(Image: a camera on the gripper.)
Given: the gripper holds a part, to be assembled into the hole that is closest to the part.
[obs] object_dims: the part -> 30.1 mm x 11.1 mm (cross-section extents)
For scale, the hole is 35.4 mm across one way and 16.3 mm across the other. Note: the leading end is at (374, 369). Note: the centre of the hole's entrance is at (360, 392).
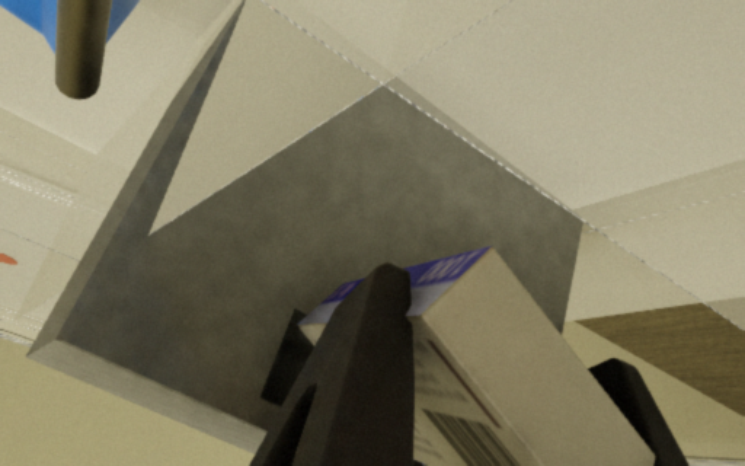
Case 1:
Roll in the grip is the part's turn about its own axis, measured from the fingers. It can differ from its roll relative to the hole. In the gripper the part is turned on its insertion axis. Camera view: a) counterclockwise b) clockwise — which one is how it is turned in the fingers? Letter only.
b

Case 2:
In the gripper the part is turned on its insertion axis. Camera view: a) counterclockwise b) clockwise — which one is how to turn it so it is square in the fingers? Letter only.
a

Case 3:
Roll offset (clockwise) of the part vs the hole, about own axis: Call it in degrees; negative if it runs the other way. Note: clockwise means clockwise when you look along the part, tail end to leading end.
24

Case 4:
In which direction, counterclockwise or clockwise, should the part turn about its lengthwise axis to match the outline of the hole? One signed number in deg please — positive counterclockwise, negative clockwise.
24

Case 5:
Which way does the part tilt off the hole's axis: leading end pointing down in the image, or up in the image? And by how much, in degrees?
5° up

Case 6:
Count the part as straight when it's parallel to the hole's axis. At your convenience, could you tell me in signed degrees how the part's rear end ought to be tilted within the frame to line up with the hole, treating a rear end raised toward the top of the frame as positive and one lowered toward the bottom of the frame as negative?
+5°

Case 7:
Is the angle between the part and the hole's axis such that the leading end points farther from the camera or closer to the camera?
farther

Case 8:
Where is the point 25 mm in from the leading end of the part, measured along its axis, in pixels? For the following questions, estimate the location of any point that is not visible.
(433, 377)

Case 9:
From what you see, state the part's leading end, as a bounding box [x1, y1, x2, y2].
[296, 283, 447, 456]

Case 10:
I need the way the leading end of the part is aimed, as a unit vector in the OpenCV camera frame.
[-0.33, 0.14, 0.93]

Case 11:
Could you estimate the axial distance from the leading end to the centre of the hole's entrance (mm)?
4.4

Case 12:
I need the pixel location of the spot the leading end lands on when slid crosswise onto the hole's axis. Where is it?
(373, 391)

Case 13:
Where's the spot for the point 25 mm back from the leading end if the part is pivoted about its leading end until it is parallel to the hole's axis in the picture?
(469, 358)
